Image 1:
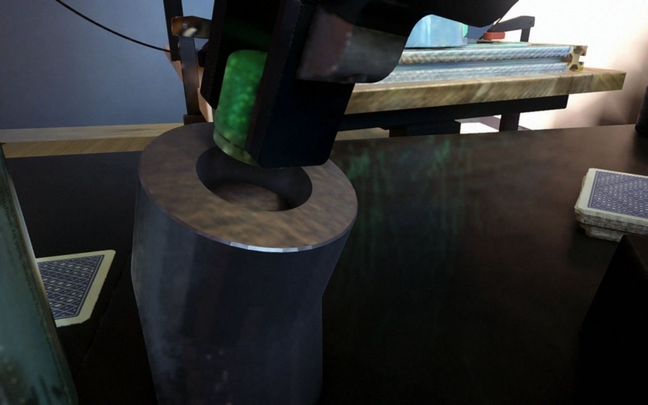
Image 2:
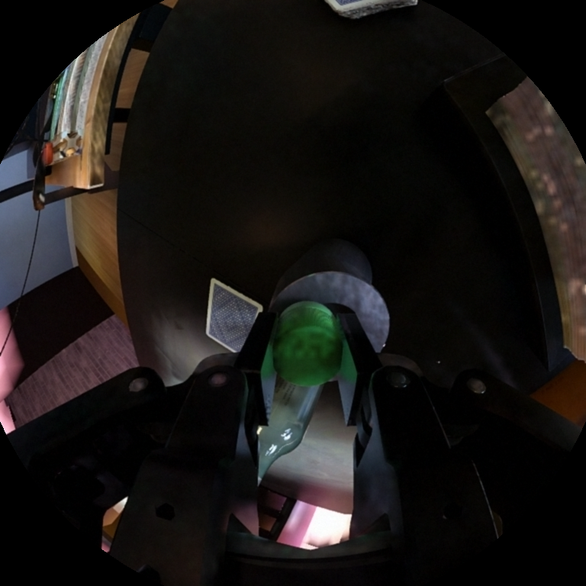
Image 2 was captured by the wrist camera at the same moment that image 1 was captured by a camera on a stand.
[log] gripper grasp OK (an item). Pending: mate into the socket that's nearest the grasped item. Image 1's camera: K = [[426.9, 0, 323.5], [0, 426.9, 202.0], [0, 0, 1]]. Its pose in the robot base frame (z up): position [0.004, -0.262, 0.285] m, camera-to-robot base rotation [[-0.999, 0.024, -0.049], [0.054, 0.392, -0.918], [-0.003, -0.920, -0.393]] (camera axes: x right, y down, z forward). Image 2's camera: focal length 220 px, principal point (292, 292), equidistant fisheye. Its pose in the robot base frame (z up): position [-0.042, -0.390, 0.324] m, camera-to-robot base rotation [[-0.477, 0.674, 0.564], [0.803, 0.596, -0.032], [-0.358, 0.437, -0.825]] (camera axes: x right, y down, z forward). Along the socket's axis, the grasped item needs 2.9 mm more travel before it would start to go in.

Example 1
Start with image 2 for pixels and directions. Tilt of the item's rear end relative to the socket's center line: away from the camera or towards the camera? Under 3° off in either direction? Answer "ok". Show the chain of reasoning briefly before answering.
Leading end at (306, 328)
20 mm back along its center line: (307, 355)
If it were straight, that would be at (308, 357)
The difference has a component of 1.4 px towards the camera
At about 2.35 px/mm, that's 1.4 / 2.35 = 0.6 mm
Its rear end leans asin(0.6 / 20) = 2° that way, so its leading end points away from the camera
So: ok
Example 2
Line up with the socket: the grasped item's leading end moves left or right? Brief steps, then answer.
Leading end at (306, 328), socket at (328, 335)
Gap along the axis ≈ 2.9 mm
Pushed straight in, it lands at (306, 325)
Its miss has a component of 20.5 px left
Scale that way ≈ 2.3 px/mm
Offset = 20.5 / 2.3 = 8.9 mm
So: right
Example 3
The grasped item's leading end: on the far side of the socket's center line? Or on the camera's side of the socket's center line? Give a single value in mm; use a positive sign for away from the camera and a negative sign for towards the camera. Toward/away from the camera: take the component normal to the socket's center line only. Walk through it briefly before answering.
Image 2: leading end at (306, 328), socket at (328, 335)
Image 1: leading end at (258, 144), socket at (256, 174)
Let g be the gap along the axis, d the offset away from image 2's camera, and s the offset to the right in image 2
s ≈ -8.9 mm
In image 2 it looks -4.5 mm out along the axis: 0.52 g + 0.85 d + 0.07 s = -4.5
In image 1 it looks 8.2 mm out along the axis: 0.85 g - 0.36 d - 0.39 s = 8.2
Solving: g = 2.9 mm, d = -6.3 mm
So: -6.3
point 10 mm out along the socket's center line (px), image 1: (264, 141)
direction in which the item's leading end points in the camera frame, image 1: [-0.31, 0.80, 0.52]
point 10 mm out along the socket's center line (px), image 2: (331, 347)
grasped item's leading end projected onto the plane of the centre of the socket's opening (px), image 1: (256, 153)
